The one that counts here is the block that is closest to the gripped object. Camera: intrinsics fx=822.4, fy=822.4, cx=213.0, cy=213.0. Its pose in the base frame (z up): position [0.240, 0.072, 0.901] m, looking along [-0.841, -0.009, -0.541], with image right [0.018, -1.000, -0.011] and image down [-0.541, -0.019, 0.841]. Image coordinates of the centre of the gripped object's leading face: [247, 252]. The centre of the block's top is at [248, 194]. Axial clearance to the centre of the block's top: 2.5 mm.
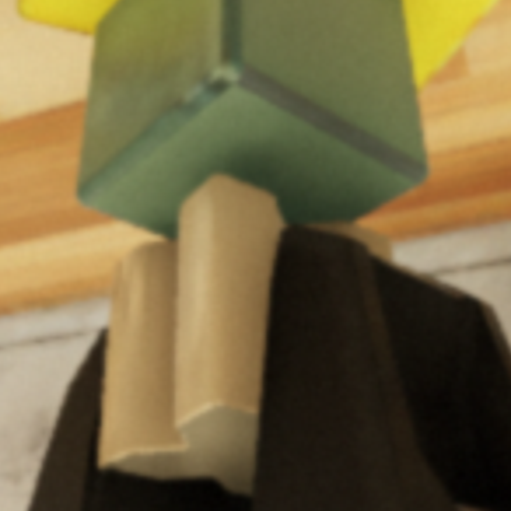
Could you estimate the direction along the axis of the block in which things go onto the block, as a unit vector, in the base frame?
[0.00, 0.00, -1.00]

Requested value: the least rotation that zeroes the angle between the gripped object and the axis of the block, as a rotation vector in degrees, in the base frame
[-1, 0, 0]

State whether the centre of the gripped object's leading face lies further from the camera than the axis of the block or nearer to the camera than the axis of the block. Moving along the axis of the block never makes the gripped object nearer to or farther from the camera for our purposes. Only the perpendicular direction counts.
Further

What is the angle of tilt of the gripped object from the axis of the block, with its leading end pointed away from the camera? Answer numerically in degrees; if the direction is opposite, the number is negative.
-0.1

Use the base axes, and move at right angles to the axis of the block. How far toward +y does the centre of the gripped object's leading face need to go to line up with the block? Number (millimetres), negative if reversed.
0.3

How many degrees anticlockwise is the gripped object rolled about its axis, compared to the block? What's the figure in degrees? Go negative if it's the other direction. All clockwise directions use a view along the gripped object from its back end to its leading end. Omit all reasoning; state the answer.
5.3

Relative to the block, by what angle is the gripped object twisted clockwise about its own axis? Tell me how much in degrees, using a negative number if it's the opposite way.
-5.3

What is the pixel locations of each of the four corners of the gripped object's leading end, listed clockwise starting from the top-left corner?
[108, 267], [215, 169], [395, 236], [270, 314]

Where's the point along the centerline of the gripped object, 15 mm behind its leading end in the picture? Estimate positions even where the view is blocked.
[249, 371]

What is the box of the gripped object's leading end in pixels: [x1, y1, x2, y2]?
[108, 169, 395, 314]

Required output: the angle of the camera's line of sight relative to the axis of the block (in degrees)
55.9

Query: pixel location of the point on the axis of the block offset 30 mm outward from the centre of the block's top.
[252, 462]

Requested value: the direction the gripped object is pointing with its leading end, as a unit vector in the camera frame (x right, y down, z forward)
[0.00, -0.84, 0.54]

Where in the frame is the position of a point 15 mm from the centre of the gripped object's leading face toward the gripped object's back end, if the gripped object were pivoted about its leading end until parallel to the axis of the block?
[248, 371]

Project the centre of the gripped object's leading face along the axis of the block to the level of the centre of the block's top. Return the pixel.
[246, 235]
